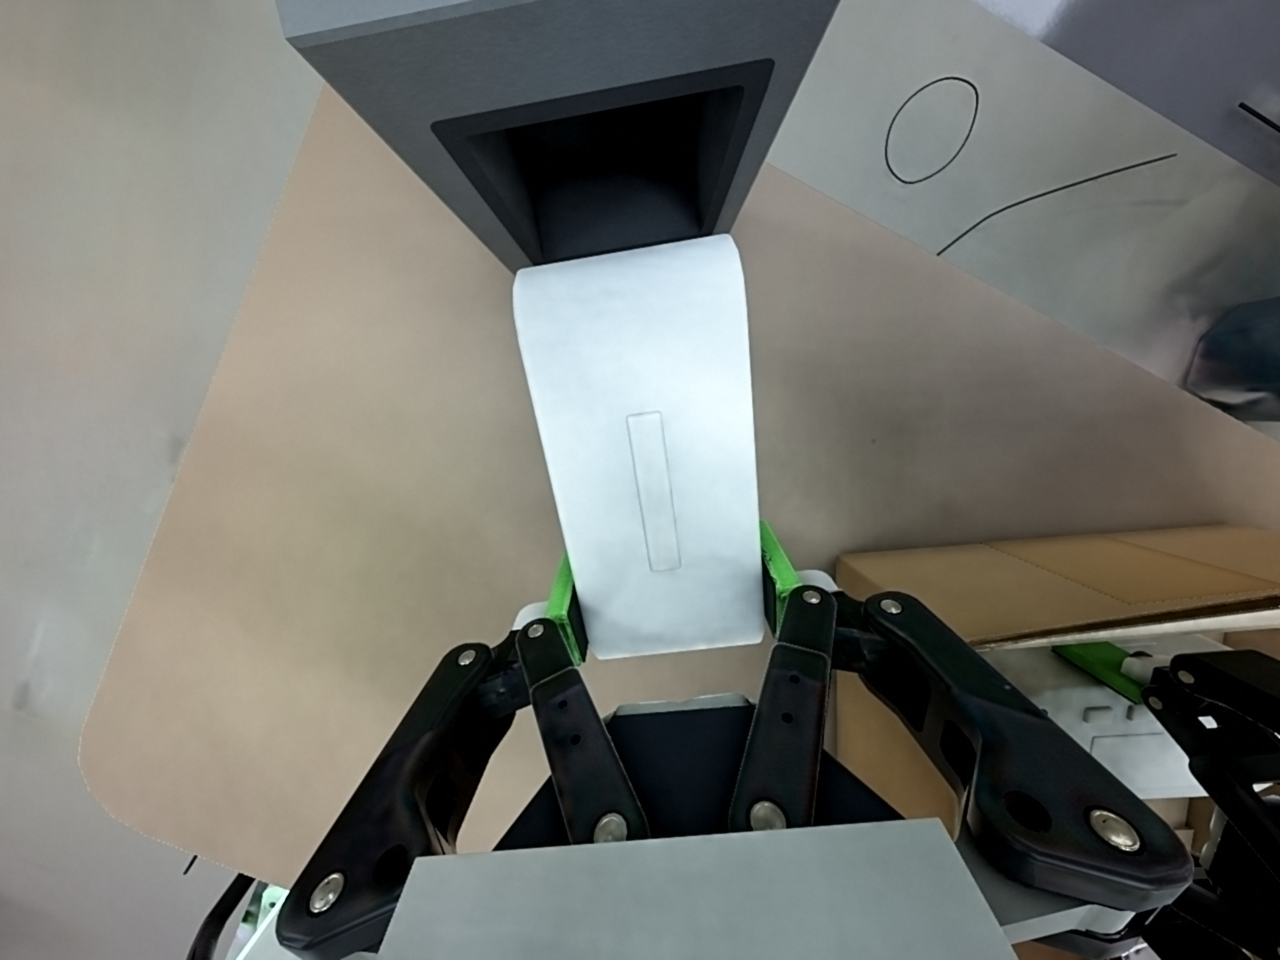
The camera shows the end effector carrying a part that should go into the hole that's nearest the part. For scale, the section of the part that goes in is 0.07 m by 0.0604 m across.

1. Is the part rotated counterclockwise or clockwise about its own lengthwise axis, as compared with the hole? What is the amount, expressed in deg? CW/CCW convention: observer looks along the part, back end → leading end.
1.8° counterclockwise
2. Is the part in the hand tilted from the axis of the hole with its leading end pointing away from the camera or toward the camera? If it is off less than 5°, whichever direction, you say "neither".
toward
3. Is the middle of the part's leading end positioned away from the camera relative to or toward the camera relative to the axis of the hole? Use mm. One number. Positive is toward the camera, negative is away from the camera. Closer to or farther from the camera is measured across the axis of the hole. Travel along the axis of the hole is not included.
0
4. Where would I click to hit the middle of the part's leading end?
(624, 261)
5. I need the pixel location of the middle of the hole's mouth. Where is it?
(614, 198)
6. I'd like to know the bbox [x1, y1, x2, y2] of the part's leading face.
[513, 226, 731, 285]
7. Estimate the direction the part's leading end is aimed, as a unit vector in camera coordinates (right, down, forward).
[-0.15, -0.94, -0.32]
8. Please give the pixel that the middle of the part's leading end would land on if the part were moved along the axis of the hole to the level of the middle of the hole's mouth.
(615, 199)
